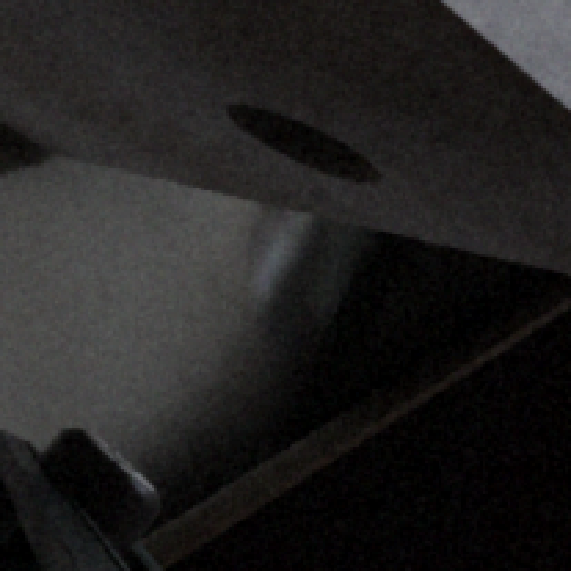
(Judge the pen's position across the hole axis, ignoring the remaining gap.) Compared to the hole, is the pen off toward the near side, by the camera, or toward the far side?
Toward the near side, 2.0 mm.
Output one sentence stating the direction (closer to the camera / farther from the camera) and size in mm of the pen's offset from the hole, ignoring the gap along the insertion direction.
The pen is 2.0 mm closer to the camera.
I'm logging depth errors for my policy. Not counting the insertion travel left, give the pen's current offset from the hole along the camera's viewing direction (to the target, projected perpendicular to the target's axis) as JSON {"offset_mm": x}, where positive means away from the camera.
{"offset_mm": -2.0}
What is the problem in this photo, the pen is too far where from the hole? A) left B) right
A
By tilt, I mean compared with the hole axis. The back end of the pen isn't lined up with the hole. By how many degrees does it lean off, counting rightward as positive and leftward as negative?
-14°
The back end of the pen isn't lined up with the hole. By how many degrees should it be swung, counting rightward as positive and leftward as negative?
+14°
